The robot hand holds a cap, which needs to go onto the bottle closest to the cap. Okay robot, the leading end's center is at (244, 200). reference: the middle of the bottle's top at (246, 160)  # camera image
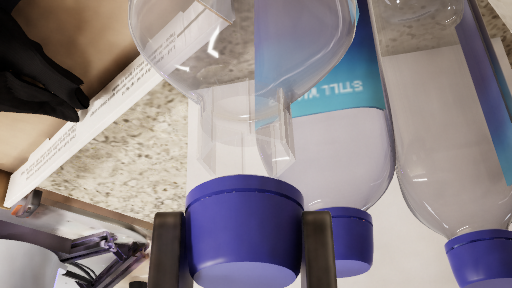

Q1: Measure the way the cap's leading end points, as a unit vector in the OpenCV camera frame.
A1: [-0.01, -0.84, 0.54]

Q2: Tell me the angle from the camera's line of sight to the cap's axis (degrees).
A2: 64

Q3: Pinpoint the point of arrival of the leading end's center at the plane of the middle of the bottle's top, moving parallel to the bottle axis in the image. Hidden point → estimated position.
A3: (244, 174)

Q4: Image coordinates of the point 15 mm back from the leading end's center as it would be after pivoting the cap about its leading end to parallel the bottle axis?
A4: (246, 254)

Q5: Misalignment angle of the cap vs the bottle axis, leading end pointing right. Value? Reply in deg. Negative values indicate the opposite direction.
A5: 1

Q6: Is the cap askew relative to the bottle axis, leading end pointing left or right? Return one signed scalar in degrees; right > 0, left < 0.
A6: 1

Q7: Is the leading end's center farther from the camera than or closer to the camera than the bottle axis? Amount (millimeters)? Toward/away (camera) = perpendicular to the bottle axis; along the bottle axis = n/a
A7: 7.6 mm farther

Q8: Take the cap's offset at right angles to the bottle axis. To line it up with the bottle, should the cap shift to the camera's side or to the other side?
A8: the camera's side

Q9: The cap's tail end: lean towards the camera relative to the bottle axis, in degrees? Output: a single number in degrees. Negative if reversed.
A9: 1

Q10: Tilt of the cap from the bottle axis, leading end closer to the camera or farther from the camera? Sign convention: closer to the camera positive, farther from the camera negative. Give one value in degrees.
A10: -1
